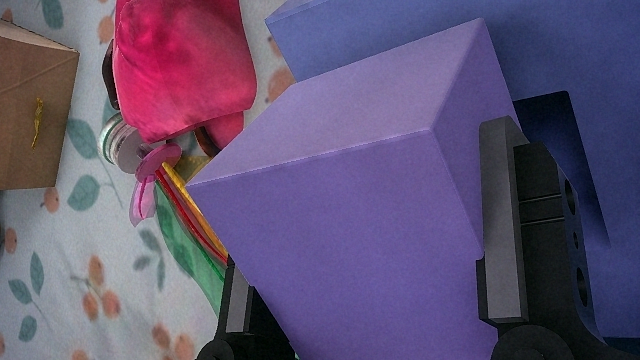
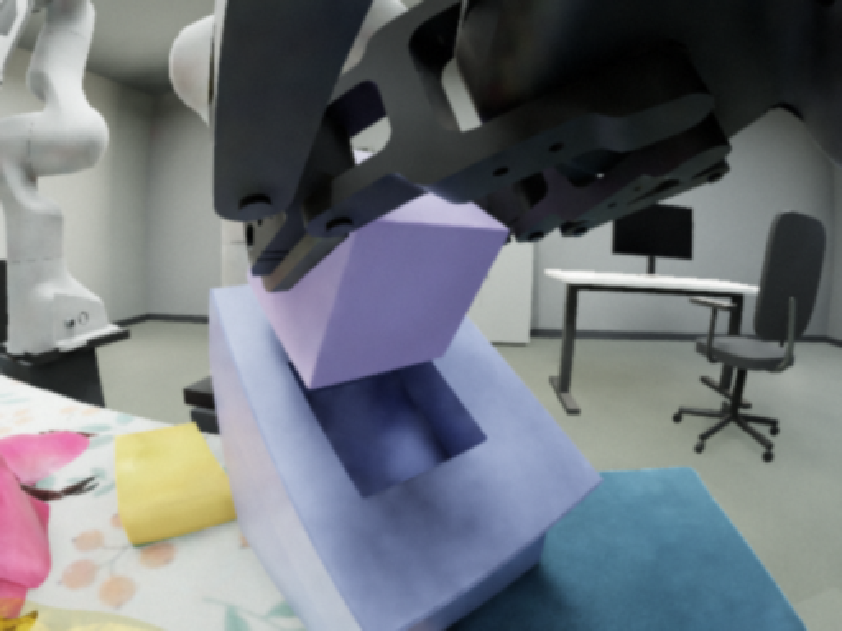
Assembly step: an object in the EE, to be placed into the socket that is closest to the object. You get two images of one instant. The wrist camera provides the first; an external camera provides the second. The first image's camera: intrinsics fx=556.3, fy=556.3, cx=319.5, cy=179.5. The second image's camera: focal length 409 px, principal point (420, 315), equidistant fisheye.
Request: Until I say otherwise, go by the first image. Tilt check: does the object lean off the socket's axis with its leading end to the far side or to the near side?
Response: far side
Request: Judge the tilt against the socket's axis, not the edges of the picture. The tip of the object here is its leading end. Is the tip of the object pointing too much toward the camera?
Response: No
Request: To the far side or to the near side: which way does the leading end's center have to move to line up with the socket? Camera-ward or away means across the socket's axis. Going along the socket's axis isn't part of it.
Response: far side
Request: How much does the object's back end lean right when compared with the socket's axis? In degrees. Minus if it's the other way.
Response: +1
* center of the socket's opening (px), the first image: (491, 189)
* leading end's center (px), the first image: (416, 145)
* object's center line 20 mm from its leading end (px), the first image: (394, 188)
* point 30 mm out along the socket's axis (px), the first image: (468, 263)
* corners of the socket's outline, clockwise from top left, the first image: (375, 130), (567, 89), (614, 251), (438, 260)
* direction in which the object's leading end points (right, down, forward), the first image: [0.38, -0.54, 0.75]
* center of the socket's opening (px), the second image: (390, 404)
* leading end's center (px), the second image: (344, 318)
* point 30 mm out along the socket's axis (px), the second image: (422, 342)
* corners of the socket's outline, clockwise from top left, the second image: (286, 360), (412, 335), (491, 440), (359, 500)
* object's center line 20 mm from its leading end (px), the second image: (361, 268)
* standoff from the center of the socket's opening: 1.49 cm
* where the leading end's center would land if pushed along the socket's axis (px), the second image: (334, 349)
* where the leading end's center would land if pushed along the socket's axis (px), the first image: (432, 114)
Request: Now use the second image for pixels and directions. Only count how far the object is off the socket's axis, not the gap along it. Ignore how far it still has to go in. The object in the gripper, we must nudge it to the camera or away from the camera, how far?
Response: To the camera, 14.1 mm.
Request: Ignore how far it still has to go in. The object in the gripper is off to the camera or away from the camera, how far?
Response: Away from the camera, 14.1 mm.
